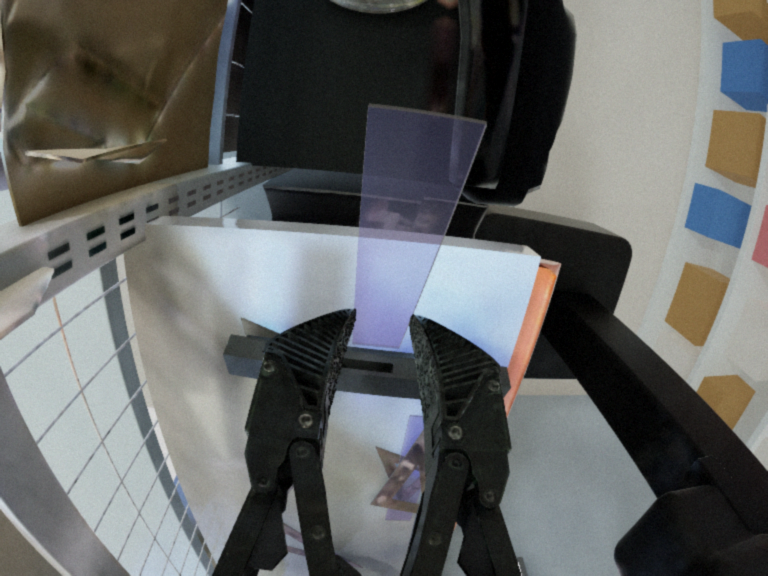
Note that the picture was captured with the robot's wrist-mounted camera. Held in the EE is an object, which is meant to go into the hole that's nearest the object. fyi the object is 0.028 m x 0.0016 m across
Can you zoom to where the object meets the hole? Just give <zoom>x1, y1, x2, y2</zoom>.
<zoom>190, 190, 470, 470</zoom>
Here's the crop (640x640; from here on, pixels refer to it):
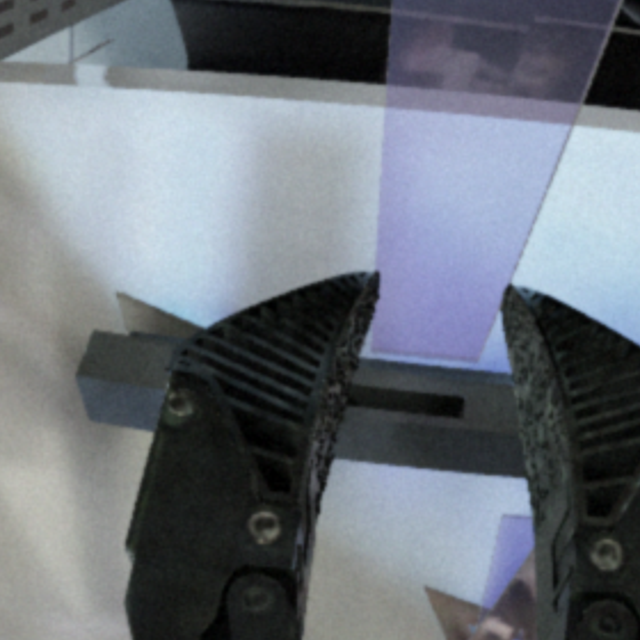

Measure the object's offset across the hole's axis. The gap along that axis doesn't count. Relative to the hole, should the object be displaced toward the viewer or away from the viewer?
Toward the viewer

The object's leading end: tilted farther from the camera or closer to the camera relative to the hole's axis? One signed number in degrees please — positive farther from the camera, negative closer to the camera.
+19

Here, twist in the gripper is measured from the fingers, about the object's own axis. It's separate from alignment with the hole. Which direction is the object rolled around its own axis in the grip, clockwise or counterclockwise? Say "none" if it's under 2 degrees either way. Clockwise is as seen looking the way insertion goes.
none

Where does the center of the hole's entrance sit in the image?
(399, 400)

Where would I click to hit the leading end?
(424, 355)

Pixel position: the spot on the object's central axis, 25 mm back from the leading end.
(432, 320)

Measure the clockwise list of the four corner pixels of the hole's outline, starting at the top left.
(336, 382), (464, 397), (464, 419), (333, 403)

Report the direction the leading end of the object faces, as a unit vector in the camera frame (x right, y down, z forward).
[-0.10, 0.47, 0.88]

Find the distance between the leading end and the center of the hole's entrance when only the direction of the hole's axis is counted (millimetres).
5.0

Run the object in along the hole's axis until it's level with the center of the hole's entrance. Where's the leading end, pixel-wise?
(422, 367)

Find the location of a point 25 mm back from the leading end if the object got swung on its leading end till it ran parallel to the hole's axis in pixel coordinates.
(437, 291)
